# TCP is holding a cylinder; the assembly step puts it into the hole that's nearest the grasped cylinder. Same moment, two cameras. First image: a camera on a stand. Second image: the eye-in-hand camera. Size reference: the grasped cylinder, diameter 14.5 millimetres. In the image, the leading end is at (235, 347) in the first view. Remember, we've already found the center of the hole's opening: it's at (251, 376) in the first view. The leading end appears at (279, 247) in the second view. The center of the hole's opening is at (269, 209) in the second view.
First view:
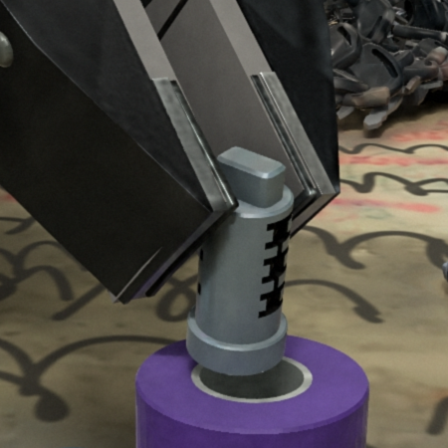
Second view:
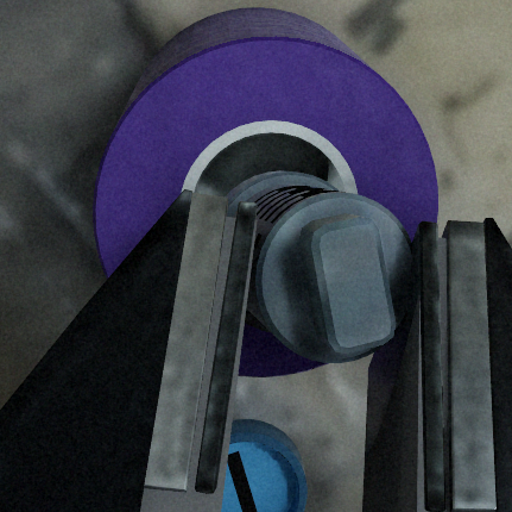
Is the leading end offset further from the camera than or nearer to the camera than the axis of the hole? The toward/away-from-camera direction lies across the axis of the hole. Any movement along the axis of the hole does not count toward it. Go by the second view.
Further
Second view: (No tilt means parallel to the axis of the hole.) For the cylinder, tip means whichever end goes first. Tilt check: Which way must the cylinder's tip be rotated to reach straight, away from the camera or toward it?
The tip must be rotated 9° toward the camera.
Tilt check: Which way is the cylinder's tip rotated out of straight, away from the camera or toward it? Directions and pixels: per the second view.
The tip is rotated 9° away from the camera.
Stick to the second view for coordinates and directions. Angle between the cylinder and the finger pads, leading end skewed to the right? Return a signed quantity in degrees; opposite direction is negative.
-9
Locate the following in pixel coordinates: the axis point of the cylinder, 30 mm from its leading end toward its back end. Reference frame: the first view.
(250, 166)
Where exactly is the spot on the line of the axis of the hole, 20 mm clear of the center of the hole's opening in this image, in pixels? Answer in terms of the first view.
(254, 247)
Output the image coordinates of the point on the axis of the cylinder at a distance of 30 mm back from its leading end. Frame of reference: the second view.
(352, 283)
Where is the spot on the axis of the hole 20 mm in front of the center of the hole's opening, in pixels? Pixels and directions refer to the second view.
(281, 270)
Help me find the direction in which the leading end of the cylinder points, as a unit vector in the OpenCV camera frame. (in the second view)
[-0.26, 0.13, 0.96]
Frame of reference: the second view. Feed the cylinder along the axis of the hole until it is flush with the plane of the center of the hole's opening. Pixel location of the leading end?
(277, 236)
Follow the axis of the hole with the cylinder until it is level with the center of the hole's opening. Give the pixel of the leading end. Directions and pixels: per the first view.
(234, 371)
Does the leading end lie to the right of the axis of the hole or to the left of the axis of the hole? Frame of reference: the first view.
Left
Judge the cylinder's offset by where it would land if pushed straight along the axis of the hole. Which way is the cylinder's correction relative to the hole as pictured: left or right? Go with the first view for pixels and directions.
Right
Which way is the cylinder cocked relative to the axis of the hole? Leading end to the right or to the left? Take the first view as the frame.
Left
